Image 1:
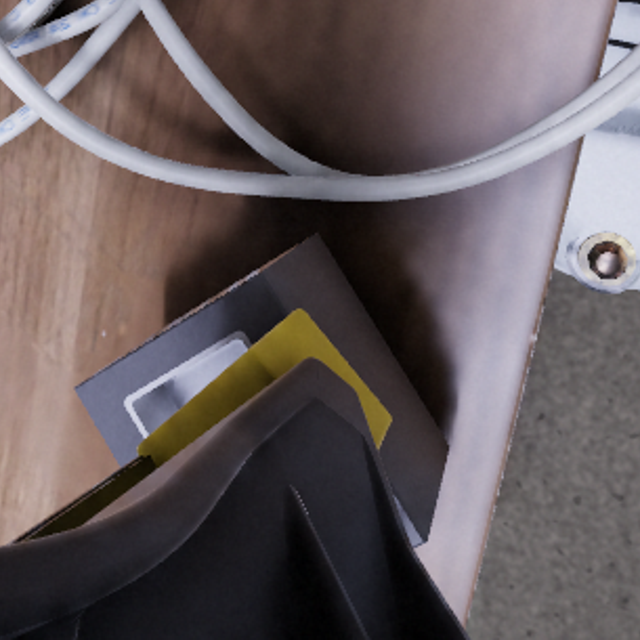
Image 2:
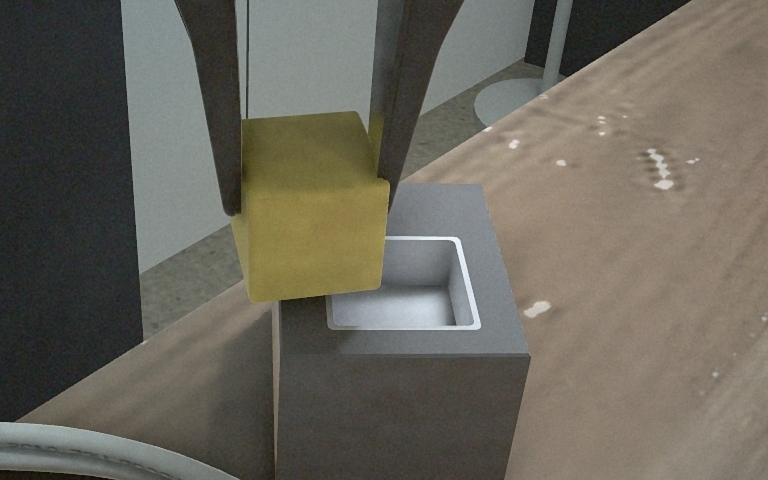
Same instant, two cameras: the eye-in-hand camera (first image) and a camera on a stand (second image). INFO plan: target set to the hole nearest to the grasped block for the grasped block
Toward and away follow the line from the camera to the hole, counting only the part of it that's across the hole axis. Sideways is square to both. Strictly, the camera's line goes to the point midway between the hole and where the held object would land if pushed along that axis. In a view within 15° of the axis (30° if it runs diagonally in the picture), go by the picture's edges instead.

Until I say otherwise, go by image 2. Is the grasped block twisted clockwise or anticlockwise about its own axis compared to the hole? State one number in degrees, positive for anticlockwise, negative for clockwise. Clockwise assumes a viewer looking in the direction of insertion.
9
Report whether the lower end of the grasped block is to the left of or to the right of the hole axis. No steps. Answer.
left
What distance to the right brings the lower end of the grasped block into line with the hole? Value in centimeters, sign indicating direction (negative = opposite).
1.9
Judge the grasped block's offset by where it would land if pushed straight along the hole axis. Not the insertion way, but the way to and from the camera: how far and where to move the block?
1 mm farther from the camera
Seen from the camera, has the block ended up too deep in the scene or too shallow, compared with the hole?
Too shallow
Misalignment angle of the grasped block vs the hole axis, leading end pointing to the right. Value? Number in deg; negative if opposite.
0
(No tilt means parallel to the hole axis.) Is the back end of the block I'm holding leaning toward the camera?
Yes.
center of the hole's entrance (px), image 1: (220, 432)
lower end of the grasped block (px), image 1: (296, 403)
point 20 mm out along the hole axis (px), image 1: (171, 488)
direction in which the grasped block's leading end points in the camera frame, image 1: [0.21, -0.04, 0.98]
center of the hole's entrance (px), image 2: (397, 280)
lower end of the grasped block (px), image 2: (303, 256)
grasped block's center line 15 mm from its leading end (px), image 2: (305, 194)
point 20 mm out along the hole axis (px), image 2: (407, 197)
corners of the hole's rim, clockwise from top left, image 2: (326, 239), (454, 240), (475, 325), (333, 325)
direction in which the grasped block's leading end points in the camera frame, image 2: [-0.07, 0.78, 0.62]
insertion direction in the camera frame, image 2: [-0.08, 0.80, 0.60]
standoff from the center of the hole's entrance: 0.5 cm
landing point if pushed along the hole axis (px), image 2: (302, 276)
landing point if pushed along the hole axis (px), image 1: (305, 392)
